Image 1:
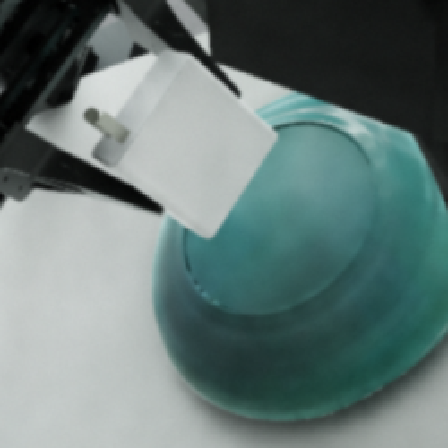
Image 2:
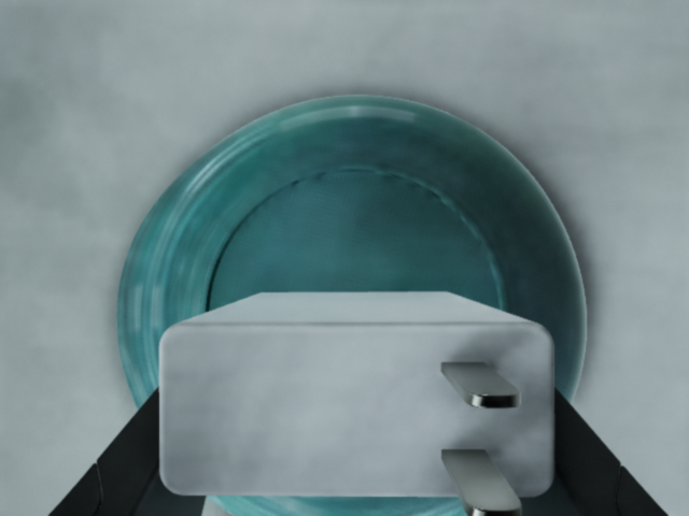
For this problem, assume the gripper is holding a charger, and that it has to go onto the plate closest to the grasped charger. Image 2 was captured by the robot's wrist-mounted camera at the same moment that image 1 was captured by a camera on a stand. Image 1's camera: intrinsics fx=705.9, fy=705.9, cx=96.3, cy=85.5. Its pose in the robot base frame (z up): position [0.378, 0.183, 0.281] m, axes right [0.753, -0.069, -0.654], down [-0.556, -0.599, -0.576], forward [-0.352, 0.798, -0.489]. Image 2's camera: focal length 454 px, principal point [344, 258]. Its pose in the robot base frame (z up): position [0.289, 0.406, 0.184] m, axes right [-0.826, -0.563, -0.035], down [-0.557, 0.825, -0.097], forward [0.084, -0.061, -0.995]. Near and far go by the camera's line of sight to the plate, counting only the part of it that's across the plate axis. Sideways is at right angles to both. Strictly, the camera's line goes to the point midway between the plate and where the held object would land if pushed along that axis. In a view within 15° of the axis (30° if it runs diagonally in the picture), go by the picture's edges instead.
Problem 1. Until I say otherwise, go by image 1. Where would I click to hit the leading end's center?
[230, 180]
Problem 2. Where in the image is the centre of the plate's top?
[270, 213]
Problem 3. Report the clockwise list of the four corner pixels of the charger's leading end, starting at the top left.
[247, 124], [281, 134], [211, 241], [180, 224]
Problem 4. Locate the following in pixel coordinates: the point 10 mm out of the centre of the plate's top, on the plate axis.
[259, 203]
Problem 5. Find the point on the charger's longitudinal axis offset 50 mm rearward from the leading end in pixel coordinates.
[158, 120]
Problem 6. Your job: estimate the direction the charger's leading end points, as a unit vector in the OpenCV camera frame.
[0.71, 0.58, 0.41]
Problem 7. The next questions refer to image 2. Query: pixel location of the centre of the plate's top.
[355, 313]
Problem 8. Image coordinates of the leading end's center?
[354, 337]
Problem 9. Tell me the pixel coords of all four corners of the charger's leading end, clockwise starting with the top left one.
[251, 292], [458, 291], [458, 383], [251, 383]
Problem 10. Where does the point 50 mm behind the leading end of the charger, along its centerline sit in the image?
[354, 387]
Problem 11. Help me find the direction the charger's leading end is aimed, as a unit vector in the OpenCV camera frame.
[0.02, 0.00, 1.00]
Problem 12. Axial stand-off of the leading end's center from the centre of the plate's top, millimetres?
27.8 mm
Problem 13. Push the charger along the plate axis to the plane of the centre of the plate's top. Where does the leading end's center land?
[355, 331]
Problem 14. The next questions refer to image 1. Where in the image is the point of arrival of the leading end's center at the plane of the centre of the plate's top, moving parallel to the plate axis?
[262, 209]
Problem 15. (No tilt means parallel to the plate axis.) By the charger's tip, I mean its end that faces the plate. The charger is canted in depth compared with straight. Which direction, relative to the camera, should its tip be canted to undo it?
Away from the camera
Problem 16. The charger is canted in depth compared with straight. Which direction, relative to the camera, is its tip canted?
Toward the camera
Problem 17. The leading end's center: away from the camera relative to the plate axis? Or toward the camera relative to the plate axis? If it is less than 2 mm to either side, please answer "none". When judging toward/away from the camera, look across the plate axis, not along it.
away
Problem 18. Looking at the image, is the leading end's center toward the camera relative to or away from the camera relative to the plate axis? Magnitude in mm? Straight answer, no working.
away, 5.8 mm
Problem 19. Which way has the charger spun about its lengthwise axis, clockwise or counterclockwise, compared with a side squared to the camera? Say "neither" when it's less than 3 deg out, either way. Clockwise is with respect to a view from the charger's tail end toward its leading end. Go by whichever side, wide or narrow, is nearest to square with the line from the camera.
counterclockwise
